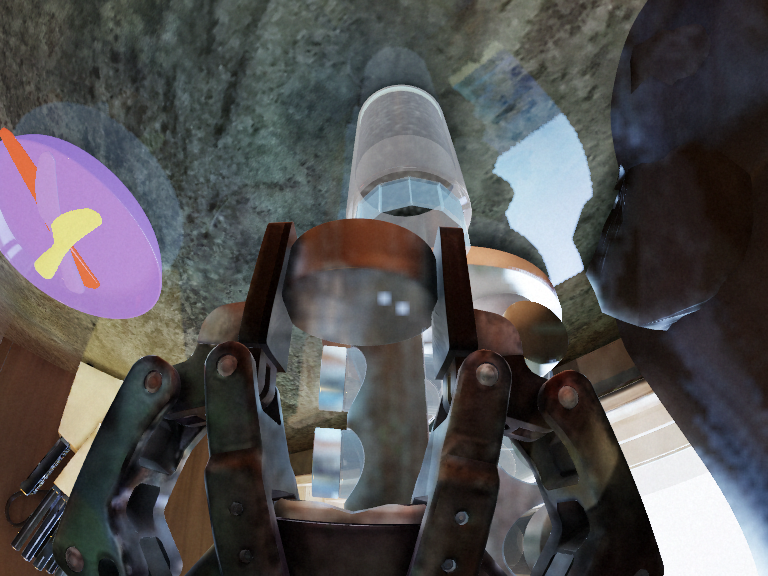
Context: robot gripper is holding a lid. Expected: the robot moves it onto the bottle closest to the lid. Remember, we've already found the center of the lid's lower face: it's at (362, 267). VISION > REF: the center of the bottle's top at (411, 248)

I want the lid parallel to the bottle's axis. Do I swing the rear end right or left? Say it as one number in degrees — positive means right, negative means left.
1

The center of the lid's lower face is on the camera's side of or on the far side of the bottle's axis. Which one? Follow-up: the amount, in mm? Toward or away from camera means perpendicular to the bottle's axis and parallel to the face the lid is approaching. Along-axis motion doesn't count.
camera's side, 2 mm

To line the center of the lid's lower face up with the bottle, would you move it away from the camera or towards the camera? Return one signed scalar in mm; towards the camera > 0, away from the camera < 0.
-2

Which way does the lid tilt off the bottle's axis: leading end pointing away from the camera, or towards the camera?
towards

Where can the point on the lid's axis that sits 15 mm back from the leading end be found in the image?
(359, 313)

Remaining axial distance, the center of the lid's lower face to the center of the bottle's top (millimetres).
9 mm

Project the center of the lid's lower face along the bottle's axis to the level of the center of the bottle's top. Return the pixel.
(363, 245)
